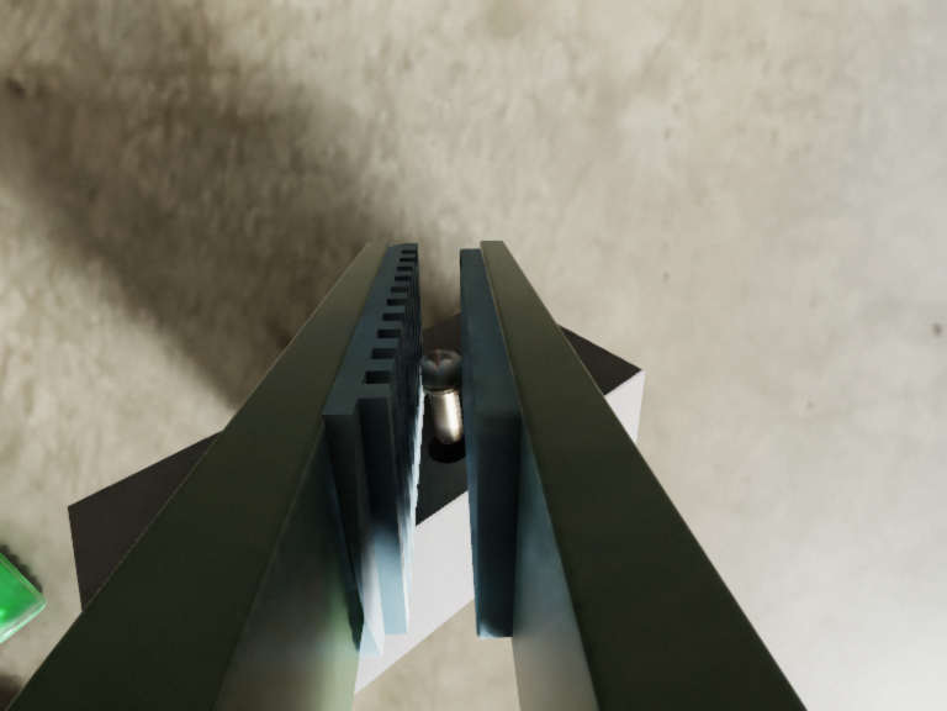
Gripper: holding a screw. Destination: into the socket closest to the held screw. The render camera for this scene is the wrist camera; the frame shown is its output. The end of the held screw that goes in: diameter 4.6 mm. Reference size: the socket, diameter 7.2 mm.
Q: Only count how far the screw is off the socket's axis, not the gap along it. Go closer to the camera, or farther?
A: Closer.

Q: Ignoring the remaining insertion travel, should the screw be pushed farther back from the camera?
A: No.
